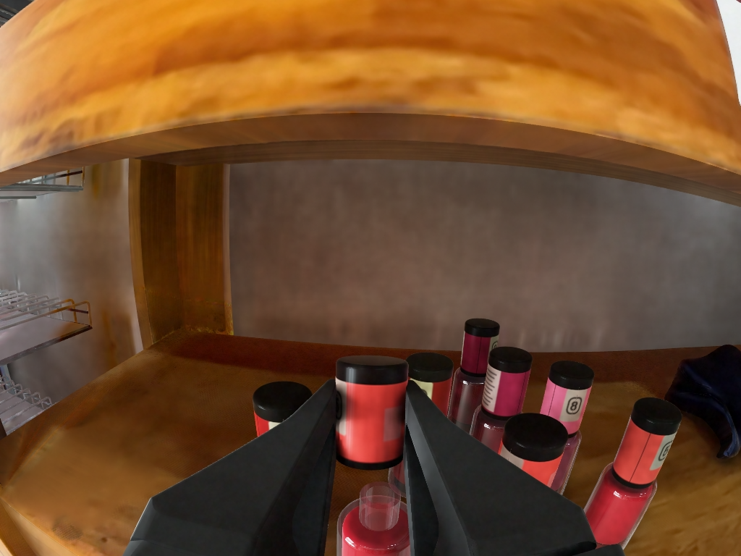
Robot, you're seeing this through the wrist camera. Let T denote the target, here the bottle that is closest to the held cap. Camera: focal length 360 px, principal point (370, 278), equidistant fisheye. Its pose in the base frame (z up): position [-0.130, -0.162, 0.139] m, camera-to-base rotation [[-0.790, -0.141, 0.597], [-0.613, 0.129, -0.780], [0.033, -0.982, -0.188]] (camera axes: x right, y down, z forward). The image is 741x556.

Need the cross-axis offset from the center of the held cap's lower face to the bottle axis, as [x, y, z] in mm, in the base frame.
[-7.9, 3.9, 0.0]
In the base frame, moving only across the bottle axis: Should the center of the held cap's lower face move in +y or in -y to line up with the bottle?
+y
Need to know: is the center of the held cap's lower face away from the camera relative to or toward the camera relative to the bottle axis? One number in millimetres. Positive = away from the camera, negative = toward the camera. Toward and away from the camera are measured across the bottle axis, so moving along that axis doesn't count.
+7.8
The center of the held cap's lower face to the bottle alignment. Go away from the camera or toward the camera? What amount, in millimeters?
Toward, 7.8 mm
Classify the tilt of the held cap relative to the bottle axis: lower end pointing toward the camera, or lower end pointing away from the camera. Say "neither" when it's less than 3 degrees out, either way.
Toward
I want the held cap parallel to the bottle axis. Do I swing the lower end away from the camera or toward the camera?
Away
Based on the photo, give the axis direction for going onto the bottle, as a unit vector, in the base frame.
[0.00, 0.00, -1.00]
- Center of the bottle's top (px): (380, 494)
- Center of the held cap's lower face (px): (369, 455)
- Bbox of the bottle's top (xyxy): [359, 481, 401, 509]
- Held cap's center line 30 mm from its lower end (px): (372, 365)
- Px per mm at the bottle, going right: 3.2
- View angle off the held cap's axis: 66 degrees
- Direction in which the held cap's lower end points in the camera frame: [-0.03, 1.00, -0.07]
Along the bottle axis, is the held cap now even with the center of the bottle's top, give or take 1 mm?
No
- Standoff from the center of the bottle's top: 10.2 mm
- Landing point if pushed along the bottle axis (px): (368, 478)
